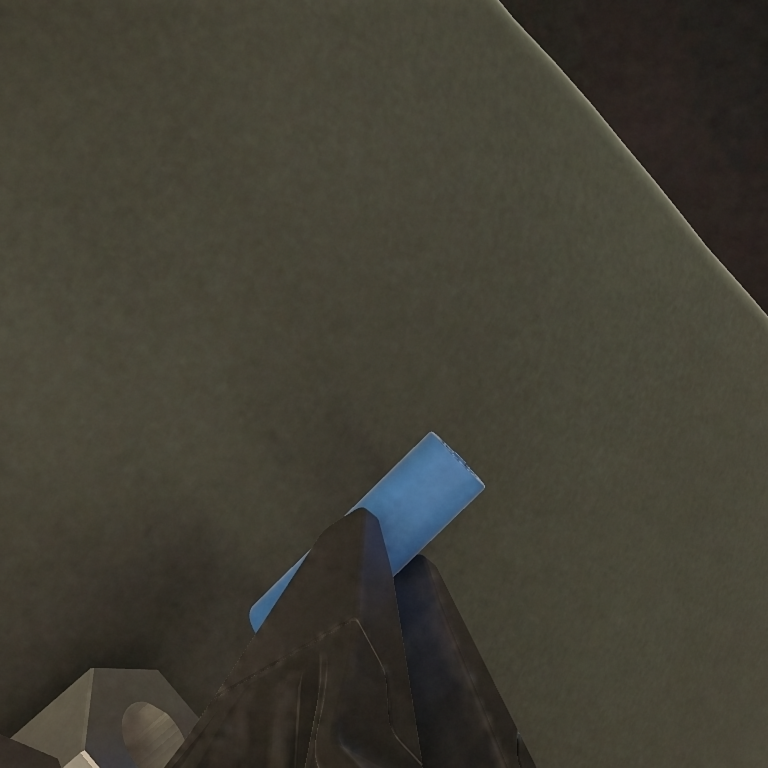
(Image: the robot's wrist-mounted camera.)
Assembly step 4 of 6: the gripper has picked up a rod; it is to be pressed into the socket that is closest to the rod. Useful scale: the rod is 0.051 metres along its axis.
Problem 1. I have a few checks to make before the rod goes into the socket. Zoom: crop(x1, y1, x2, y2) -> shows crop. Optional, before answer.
crop(70, 318, 520, 768)
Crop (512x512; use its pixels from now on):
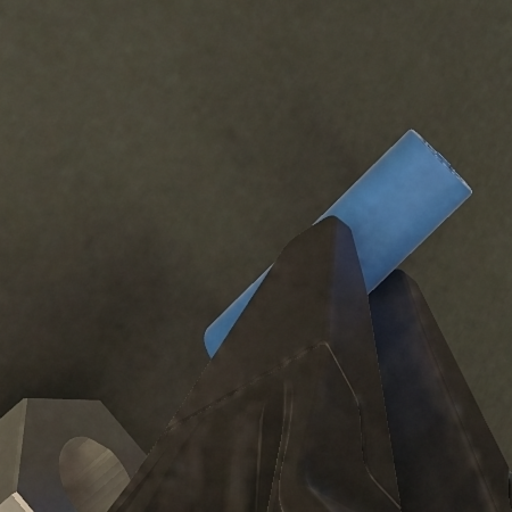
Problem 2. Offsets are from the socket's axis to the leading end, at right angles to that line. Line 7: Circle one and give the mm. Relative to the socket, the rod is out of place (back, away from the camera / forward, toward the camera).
Back, away from the camera, 10 mm
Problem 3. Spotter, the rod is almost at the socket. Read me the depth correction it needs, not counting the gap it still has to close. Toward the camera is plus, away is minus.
+10 mm
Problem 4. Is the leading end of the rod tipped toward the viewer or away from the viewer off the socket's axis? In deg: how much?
away, 0.9°
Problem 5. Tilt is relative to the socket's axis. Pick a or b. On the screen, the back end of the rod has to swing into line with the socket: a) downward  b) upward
a
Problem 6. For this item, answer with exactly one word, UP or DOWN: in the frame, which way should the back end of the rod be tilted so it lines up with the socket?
DOWN
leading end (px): (231, 365)
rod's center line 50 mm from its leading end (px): (440, 161)
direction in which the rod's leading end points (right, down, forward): [-0.71, 0.70, 0.06]
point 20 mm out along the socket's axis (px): (191, 404)
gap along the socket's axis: 25 mm
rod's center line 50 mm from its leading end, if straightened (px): (453, 175)
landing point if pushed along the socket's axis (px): (123, 458)
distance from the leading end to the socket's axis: 10 mm
